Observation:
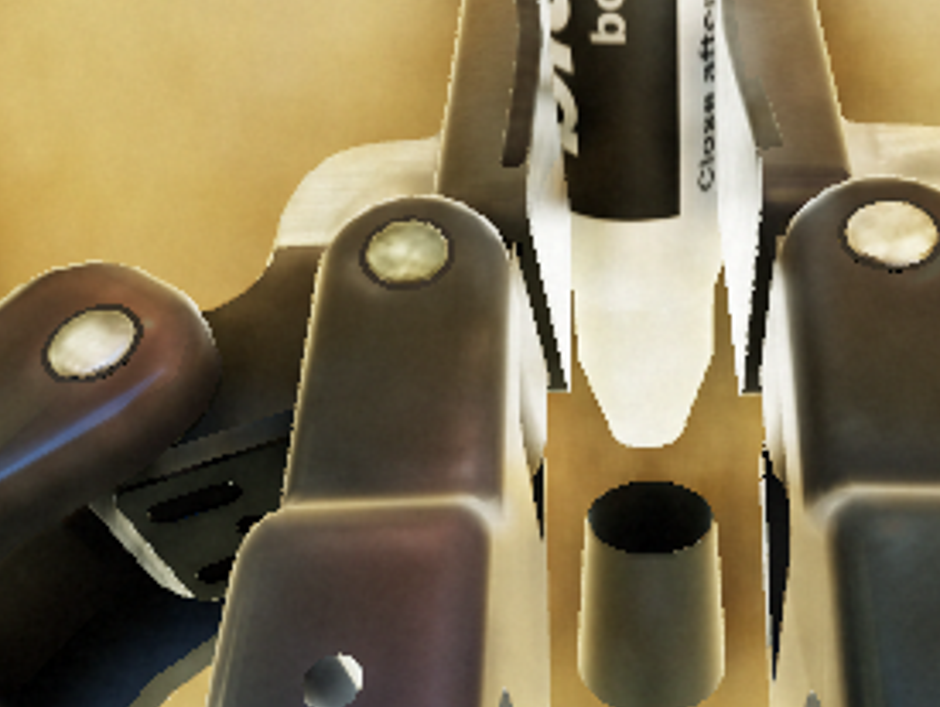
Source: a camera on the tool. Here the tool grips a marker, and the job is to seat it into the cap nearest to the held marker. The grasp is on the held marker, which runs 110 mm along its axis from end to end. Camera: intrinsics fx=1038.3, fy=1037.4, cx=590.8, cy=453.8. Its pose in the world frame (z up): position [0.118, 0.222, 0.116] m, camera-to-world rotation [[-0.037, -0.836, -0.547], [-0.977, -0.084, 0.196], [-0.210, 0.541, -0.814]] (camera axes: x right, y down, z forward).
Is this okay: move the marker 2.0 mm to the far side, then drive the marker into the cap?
Not yet. That move goes the wrong way. Tilt the marker's tail end 3° to the far side, pivoting on its leading end. Shift the marker 2.0 mm to the near side. Then slide it straight in.
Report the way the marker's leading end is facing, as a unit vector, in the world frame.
[-1.00, -0.01, -0.05]
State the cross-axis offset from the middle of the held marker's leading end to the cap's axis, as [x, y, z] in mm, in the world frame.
[0.0, -0.6, 2.0]
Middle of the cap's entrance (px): x=650, y=518
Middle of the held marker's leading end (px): x=647, y=427
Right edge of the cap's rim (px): x=713, y=517
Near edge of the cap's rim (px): x=650, y=556
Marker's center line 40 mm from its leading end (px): x=636, y=66
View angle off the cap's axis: 54°
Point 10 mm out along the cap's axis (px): x=650, y=446
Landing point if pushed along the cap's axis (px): x=647, y=508
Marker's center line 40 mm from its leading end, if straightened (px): x=644, y=60
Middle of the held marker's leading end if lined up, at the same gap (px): x=649, y=436
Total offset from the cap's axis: 2.1 mm
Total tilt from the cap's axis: 3°
